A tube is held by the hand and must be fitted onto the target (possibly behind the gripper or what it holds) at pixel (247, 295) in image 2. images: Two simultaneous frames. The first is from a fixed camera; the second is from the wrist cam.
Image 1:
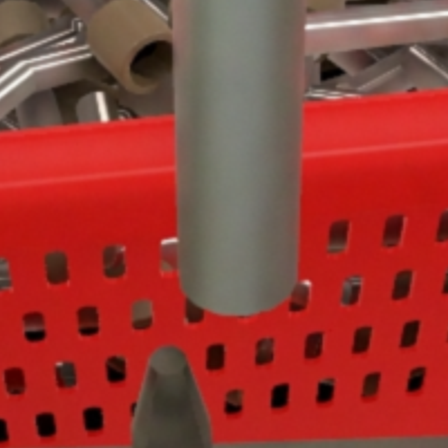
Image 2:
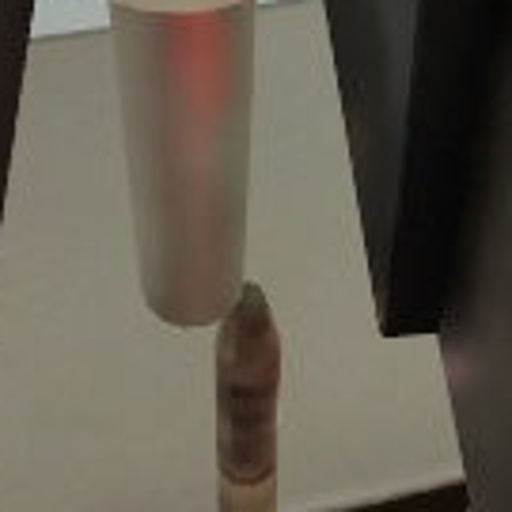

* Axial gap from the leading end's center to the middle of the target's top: 9.7 mm
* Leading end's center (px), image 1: [237, 276]
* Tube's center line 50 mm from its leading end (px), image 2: [183, 29]
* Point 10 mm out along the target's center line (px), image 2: [247, 251]
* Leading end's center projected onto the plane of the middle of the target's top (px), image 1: [237, 337]
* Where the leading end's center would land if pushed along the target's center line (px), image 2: [194, 323]
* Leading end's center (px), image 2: [191, 282]
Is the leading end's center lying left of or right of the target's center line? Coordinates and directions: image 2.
Left
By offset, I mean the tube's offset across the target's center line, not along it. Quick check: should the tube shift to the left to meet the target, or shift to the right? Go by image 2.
It should shift to the right.
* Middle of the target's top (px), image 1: [169, 359]
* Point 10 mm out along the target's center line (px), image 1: [166, 297]
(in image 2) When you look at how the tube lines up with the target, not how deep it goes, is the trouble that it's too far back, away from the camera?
No
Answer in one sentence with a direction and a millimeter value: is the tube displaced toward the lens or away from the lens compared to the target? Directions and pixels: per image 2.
It is displaced 4.0 mm toward the lens.
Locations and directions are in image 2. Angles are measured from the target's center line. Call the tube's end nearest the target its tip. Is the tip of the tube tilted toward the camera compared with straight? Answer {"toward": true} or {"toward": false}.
{"toward": false}
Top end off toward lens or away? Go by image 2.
toward
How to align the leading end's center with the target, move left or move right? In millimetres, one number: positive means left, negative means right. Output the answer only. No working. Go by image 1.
7.2
